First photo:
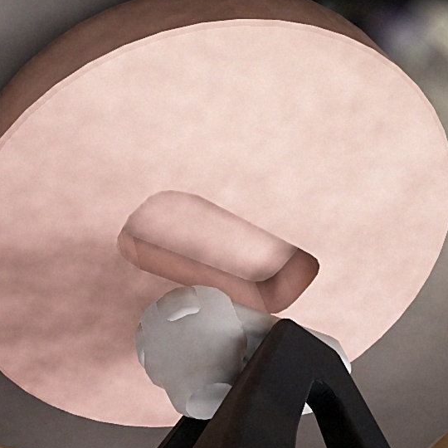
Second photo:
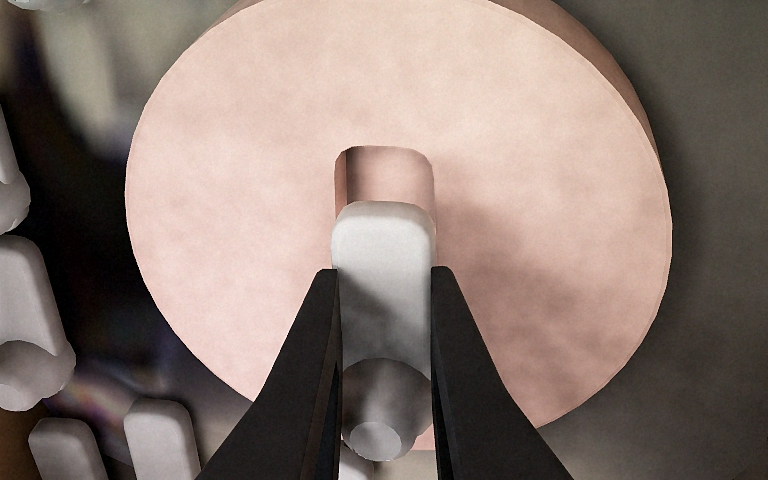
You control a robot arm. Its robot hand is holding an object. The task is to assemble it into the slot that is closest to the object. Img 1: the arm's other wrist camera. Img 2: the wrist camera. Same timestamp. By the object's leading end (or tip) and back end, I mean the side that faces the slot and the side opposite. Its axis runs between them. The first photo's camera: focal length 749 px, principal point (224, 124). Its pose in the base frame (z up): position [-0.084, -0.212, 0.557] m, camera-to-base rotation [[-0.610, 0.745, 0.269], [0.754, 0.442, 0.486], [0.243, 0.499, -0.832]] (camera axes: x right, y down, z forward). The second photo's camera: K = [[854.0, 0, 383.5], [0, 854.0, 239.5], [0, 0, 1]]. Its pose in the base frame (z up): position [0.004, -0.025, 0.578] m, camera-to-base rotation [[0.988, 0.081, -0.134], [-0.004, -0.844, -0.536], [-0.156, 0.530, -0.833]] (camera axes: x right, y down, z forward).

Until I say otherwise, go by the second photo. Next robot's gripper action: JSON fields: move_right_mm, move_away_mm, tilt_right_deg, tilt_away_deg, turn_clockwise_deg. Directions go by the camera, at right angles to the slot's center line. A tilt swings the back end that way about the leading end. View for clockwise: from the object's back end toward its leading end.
{"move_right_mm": -3.4, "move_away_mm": 2.2, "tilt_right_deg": 1, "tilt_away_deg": 2, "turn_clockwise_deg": 0}
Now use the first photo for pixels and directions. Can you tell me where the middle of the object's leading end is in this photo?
(240, 337)
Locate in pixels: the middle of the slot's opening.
(222, 256)
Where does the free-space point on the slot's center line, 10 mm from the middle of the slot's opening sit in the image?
(234, 287)
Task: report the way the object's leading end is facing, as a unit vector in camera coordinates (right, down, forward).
[-0.27, -0.51, 0.81]
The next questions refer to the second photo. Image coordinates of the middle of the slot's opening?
(386, 255)
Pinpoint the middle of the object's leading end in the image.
(390, 311)
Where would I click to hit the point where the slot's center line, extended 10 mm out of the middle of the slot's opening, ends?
(378, 284)
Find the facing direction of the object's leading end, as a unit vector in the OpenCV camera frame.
[0.16, -0.50, 0.85]
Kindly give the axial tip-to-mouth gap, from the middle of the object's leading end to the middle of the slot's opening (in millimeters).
20.0 mm
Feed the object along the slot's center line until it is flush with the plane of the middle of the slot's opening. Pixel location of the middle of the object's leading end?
(405, 251)
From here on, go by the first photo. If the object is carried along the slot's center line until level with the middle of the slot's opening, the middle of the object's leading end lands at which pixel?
(216, 270)
